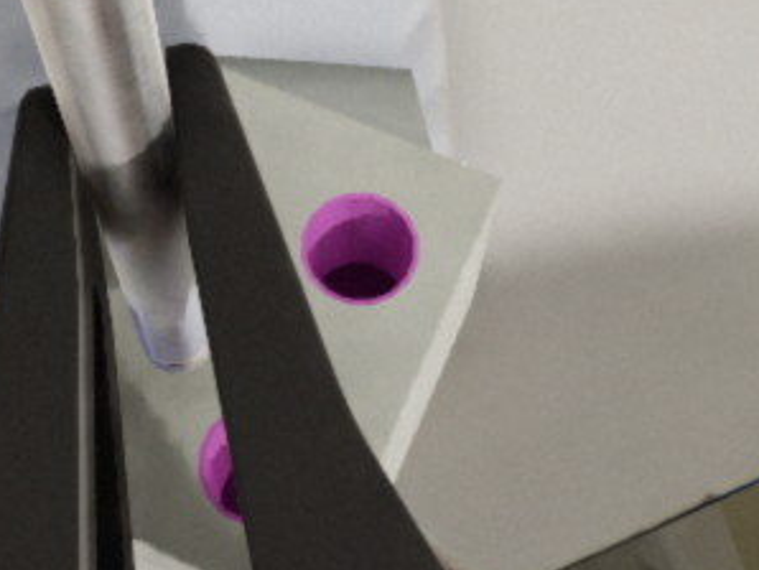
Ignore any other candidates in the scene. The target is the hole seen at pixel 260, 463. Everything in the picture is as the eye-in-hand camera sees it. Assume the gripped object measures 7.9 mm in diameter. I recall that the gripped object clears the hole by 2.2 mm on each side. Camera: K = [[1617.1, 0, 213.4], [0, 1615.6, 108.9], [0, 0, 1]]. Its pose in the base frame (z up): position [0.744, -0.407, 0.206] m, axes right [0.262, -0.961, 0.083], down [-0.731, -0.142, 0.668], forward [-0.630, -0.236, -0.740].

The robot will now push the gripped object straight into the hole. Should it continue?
Not yet. Move the gripped object 8.2 mm to the right and 11.4 mm toward the bottom of the picture. Then push it straight in.
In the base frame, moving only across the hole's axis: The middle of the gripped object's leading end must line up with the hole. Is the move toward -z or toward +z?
+z
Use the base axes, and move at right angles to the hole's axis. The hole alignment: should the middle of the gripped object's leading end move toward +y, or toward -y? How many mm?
-y, 8.1 mm
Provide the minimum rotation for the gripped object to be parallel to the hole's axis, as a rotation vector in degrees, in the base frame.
[0, -1, 1]
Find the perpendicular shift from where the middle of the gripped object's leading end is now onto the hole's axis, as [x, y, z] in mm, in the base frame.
[-2.2, -8.1, 11.3]
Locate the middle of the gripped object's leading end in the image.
(178, 337)
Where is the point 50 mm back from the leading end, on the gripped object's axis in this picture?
(130, 159)
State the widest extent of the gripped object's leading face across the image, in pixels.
74 px
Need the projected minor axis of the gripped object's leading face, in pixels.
70 px
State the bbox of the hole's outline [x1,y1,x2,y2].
[204, 408, 317, 521]
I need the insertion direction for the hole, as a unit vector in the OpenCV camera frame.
[0.07, 0.39, 0.92]
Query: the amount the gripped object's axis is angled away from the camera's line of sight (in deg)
16.7°
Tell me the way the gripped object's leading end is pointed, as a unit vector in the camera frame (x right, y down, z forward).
[0.06, 0.41, 0.91]
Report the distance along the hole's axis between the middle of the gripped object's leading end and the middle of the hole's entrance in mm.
Can't tell exactly from nearly end-on: roughly 2 to 21 mm. A look from the side would help.
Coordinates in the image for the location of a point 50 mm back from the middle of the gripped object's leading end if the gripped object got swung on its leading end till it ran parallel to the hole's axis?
(119, 168)
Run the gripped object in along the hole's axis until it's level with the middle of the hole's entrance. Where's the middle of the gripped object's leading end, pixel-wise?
(186, 362)
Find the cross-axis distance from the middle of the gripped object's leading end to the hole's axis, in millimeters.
14.1 mm
